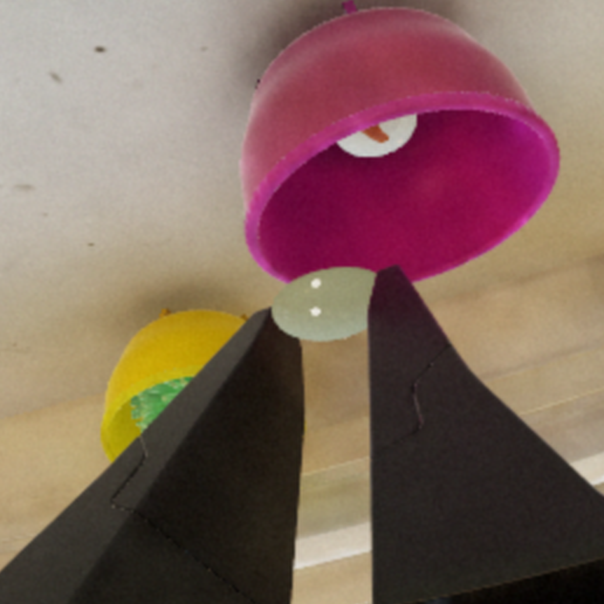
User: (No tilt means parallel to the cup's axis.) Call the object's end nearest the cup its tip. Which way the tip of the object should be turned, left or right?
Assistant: It should be turned to the left.

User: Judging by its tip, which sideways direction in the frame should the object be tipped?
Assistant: Left

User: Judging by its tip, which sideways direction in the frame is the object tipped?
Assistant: Right

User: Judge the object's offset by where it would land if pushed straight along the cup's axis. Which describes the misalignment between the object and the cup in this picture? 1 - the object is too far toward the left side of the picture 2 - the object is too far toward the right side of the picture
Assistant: 1

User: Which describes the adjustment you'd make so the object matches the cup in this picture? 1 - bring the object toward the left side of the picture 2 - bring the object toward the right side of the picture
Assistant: 2
